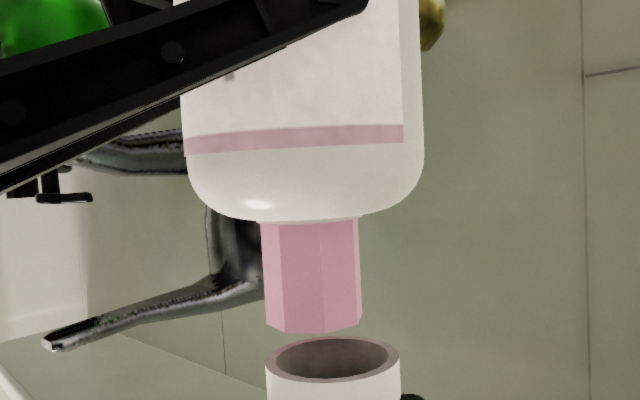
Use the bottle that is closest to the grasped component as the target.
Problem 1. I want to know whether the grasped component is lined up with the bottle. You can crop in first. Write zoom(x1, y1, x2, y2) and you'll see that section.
zoom(190, 160, 430, 400)
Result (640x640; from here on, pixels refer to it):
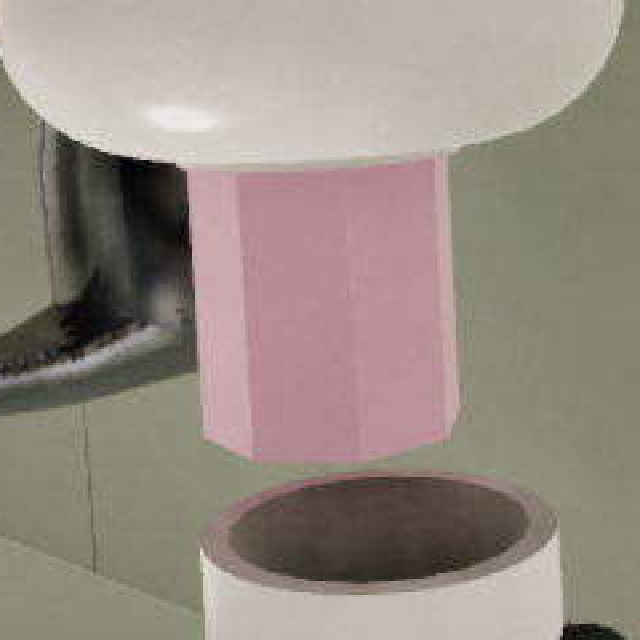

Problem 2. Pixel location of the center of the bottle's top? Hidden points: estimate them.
(334, 423)

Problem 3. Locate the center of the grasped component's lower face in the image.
(378, 524)

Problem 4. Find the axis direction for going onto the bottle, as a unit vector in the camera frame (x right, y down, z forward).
[-0.06, -1.00, -0.07]

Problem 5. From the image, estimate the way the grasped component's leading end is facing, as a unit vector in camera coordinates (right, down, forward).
[-0.06, -1.00, -0.05]

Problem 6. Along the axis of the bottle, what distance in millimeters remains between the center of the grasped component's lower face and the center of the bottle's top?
4.7 mm

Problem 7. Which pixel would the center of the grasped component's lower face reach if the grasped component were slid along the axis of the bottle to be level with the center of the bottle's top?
(374, 455)

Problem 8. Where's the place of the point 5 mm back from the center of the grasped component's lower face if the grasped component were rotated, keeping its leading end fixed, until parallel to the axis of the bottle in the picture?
(382, 597)

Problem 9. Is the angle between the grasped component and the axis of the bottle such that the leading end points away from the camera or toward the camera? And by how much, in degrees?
Away, 1°

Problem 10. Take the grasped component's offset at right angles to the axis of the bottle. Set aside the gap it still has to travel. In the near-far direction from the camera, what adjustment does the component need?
Move it farther from the camera.

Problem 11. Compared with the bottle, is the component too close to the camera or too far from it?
Too close

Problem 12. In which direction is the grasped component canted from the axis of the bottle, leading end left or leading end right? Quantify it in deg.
0°
